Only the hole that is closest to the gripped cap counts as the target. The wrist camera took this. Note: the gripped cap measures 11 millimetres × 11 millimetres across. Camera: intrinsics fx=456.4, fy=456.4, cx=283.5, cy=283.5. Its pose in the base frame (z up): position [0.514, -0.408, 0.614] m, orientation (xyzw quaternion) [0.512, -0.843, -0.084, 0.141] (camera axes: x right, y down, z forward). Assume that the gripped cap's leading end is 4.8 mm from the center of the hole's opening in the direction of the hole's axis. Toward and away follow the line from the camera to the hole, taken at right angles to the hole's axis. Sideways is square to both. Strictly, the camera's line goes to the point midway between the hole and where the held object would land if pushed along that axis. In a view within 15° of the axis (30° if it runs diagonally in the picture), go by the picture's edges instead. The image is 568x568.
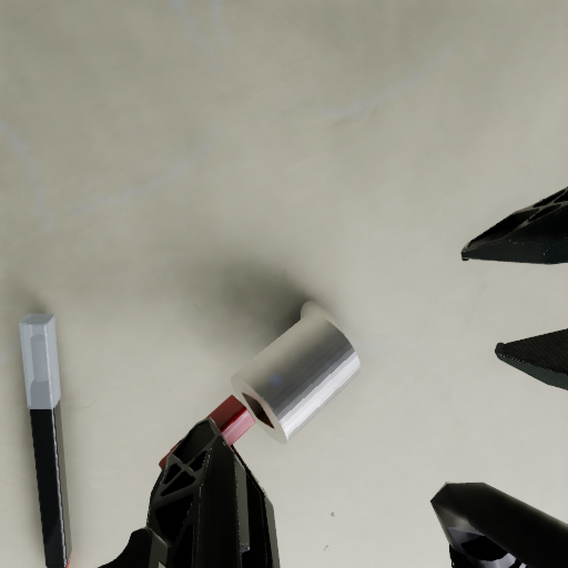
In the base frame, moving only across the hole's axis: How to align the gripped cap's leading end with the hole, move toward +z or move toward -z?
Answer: -z
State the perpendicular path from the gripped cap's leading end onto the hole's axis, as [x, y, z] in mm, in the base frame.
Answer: [-6.1, 1.0, -2.0]
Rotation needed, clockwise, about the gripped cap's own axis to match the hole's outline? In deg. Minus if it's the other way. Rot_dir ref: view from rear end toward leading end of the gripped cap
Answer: -17.6
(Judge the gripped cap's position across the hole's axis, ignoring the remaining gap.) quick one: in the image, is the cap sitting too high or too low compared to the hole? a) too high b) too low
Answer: a
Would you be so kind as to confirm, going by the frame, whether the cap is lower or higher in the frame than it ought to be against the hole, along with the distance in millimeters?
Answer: Higher, 4.1 mm
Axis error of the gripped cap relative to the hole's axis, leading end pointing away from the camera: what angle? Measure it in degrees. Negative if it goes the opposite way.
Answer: -5.0
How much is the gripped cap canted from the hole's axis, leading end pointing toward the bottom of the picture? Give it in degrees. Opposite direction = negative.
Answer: -2.0
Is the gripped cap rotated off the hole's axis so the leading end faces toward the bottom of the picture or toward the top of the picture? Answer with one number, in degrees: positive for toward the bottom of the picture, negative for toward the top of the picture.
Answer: -2.0
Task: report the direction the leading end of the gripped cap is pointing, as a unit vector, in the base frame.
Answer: [0.07, -0.92, -0.40]
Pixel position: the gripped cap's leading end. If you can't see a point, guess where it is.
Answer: (243, 408)
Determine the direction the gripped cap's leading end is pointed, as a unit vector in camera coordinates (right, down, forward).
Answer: [0.72, -0.60, 0.35]
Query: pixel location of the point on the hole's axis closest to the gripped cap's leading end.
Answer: (248, 418)
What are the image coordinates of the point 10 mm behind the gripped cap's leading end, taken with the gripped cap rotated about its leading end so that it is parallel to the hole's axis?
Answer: (223, 425)
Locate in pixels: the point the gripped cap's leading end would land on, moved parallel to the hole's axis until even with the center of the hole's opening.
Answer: (253, 399)
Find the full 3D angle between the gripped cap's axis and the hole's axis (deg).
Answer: 5.4
